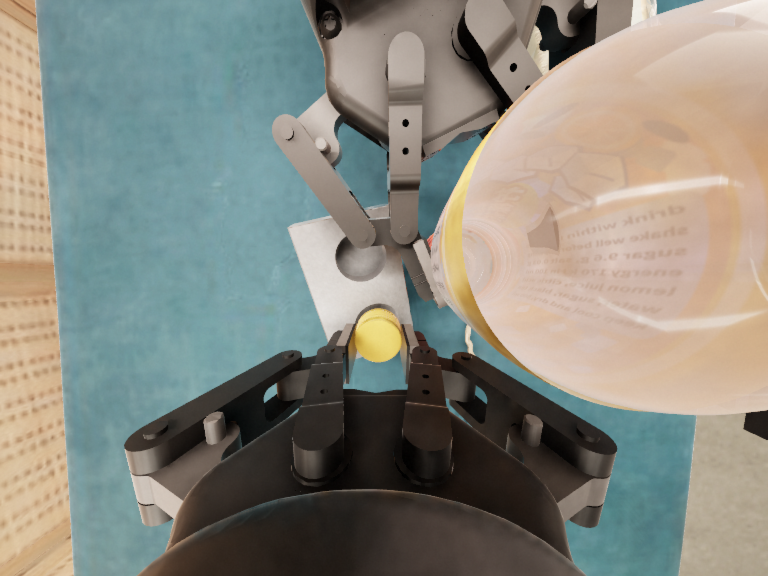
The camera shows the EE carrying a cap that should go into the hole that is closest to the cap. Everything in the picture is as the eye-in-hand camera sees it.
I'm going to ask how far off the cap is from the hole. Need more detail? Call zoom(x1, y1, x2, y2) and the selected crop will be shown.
zoom(320, 270, 420, 370)
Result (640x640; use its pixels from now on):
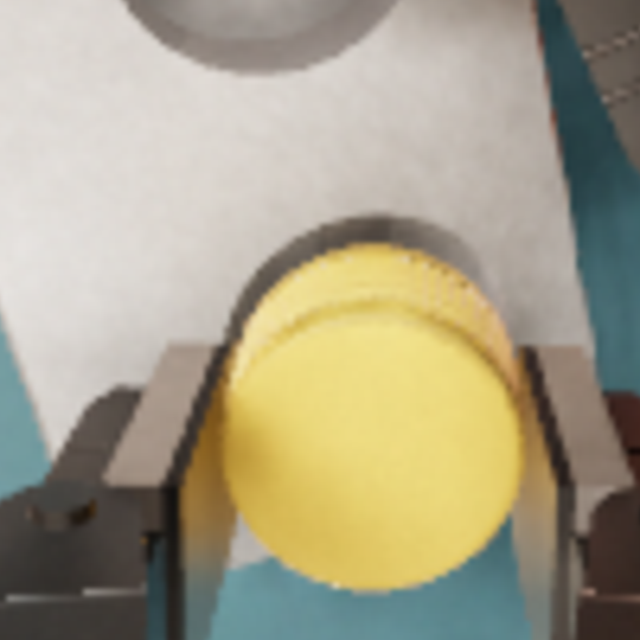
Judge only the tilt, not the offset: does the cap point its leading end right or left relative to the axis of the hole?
right
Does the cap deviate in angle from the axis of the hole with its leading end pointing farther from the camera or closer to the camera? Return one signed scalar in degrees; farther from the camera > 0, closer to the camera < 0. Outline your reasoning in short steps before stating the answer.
If it were straight, the cap would be seen about 33° from end-on
It's seen about 20° from end-on
Its rear end leans 33 - 20 = 13° closer to the camera, so its leading end points farther from the camera
Answer: 13
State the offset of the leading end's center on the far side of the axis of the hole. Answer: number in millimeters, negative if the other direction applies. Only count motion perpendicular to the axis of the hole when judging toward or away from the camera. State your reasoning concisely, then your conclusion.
Leading end at (375, 380), hole at (368, 346)
Gap along the axis ≈ 7.7 mm
Pushed straight in, it lands at (363, 346)
Its miss has a component of 2.2 px closer to the camera
Scale that way ≈ 7.54 px/mm
Offset = 2.2 / 7.54 = 0.3 mm
Answer: -0.3
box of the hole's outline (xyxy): [223, 214, 507, 471]
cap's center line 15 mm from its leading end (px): (374, 432)
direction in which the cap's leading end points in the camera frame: [-0.01, -0.17, 0.99]
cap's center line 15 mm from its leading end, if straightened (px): (403, 457)
